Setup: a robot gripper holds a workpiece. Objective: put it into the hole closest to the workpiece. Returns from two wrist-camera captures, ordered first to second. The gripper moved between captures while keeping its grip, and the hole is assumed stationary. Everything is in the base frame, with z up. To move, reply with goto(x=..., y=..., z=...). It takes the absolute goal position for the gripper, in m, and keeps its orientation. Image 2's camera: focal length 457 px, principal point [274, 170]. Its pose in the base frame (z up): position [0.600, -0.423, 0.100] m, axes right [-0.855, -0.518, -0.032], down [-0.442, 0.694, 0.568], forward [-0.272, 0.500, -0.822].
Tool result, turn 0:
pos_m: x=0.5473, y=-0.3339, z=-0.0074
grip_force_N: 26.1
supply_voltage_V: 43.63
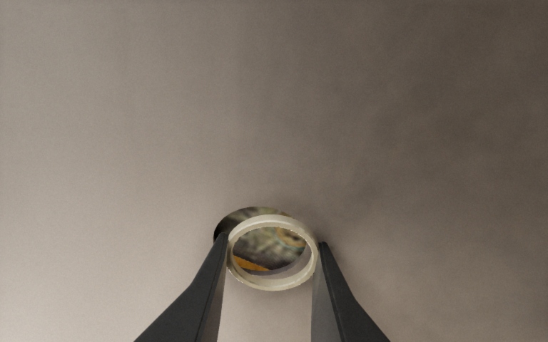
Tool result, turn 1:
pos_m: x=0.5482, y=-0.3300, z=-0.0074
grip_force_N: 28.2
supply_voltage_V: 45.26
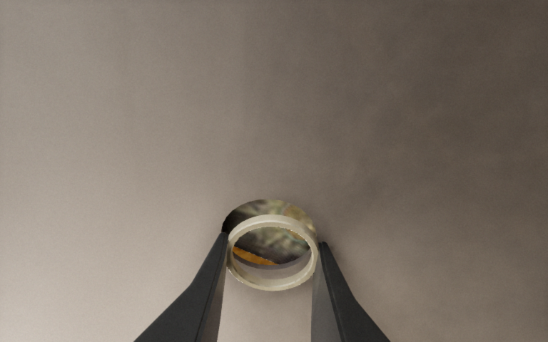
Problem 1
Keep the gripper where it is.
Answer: goto(x=0.5482, y=-0.3300, z=-0.0074)
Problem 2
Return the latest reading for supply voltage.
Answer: 45.26 V
